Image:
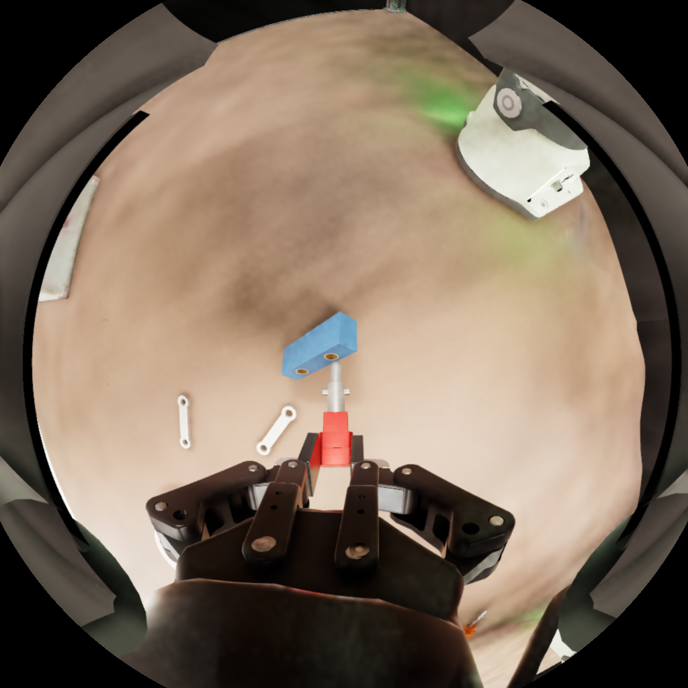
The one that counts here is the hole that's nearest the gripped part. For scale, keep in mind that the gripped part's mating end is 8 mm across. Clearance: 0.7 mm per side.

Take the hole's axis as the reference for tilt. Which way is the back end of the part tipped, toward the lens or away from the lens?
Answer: Toward the lens
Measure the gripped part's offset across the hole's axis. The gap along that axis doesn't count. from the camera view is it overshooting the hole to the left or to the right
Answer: to the right
